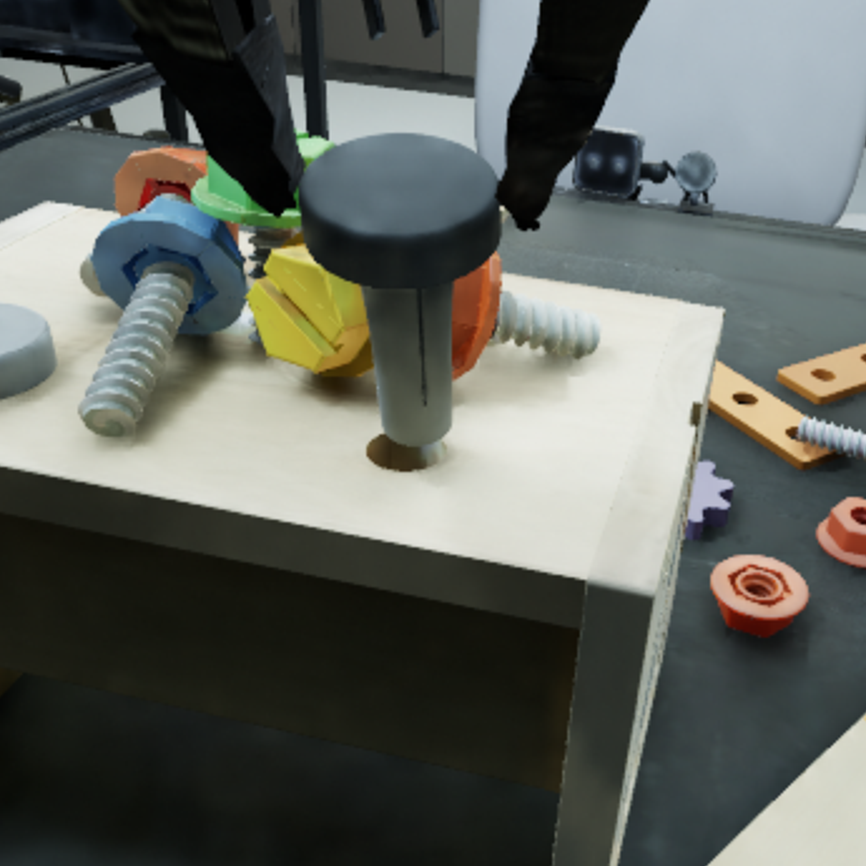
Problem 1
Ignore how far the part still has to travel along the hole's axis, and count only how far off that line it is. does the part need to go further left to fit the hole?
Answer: yes

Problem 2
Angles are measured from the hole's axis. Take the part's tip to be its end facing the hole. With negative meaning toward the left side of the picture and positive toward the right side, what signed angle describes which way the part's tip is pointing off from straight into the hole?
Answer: +3°

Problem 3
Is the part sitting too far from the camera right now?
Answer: No

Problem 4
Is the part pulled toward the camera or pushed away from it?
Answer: pulled

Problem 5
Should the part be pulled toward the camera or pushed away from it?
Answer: pushed

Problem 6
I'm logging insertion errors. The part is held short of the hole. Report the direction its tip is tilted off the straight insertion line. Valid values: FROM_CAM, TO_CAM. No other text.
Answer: FROM_CAM
